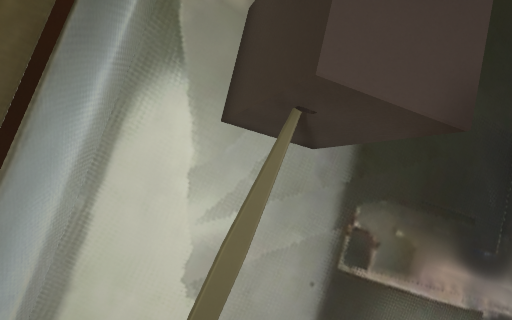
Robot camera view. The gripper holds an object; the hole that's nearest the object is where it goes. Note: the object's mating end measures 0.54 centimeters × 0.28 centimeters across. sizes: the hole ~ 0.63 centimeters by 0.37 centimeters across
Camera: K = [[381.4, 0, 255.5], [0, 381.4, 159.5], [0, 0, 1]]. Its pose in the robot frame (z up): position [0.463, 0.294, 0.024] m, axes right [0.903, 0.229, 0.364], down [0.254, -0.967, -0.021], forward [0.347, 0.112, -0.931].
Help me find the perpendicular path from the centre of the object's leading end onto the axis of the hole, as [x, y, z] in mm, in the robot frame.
[2.8, 0.0, -0.6]
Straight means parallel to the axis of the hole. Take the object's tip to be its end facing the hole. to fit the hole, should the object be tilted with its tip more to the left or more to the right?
left
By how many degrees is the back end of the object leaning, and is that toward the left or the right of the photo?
11°, toward the left.
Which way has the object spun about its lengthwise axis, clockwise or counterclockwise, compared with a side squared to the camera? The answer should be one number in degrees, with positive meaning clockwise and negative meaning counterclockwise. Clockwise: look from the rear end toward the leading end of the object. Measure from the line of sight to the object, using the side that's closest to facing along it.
15
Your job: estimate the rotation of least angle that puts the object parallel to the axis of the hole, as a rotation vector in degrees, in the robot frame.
[-4, 0, 11]
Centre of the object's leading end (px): (297, 110)
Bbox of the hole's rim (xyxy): [294, 106, 316, 113]
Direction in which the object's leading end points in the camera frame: [0.41, -0.90, 0.11]
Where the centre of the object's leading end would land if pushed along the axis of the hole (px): (298, 106)
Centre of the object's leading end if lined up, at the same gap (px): (304, 113)
